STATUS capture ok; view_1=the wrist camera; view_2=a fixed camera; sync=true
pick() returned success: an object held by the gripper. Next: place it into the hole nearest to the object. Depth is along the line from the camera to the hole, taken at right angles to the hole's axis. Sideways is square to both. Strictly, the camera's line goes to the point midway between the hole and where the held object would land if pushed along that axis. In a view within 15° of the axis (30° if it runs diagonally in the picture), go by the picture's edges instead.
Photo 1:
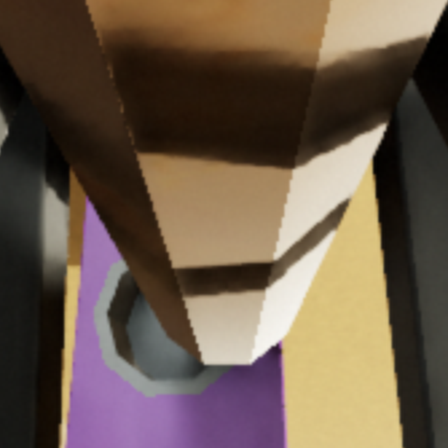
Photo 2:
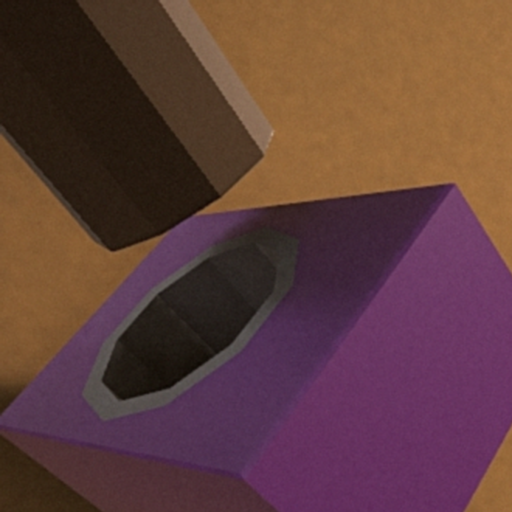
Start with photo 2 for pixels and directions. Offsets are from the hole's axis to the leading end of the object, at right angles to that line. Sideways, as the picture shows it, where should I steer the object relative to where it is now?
Further left

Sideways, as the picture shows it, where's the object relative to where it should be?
Too far right

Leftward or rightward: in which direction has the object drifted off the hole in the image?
Rightward

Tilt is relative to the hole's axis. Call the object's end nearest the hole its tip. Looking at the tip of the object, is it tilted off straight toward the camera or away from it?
Toward

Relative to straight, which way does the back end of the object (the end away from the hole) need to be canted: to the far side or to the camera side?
Camera side

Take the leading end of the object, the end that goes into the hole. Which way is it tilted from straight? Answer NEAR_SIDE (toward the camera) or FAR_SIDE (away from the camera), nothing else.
NEAR_SIDE

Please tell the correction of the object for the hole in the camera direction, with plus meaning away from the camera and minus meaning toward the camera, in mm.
-7.8 mm

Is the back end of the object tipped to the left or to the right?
right
